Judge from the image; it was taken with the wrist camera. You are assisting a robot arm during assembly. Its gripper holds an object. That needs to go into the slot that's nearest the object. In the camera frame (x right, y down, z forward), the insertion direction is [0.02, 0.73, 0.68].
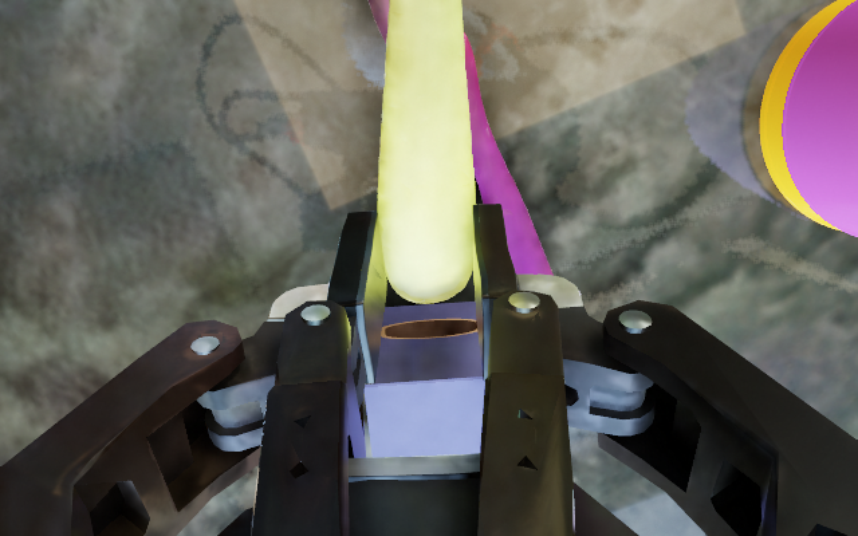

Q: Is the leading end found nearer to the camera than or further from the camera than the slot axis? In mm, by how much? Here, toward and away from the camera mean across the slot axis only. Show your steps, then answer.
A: Leading end at (430, 302), slot at (431, 328)
Gap along the axis ≈ 10.5 mm
Pushed straight in, it lands at (430, 330)
Its miss has a component of 1.9 px nearer to the camera
Scale that way ≈ 2.89 px/mm
Offset = 1.9 / 2.89 = 0.7 mm
Answer: nearer, 0.7 mm
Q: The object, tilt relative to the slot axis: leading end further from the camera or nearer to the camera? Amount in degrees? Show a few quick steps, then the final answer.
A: If it were straight, the object would be seen about 44° from end-on
It's seen about 55° from end-on
Its back end leans 55 - 44 = 11° further from the camera, so its leading end points nearer to the camera
Answer: nearer, 11°
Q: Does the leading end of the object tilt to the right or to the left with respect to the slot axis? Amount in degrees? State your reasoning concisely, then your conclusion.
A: Leading end at (430, 302)
50 mm back along its center line: (422, 107)
If it were straight, that would be at (426, 127)
The difference has a component of 4.0 px to the left
At about 4.88 px/mm, that's 4.0 / 4.88 = 0.8 mm
Its back end leans asin(0.8 / 50) = 1° that way, so its leading end points to the right
Answer: right, 1°
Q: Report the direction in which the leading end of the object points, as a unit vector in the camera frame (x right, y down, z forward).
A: [0.03, 0.84, 0.54]
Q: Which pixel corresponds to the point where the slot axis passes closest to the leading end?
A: (430, 300)
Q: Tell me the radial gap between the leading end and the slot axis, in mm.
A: 0.7 mm
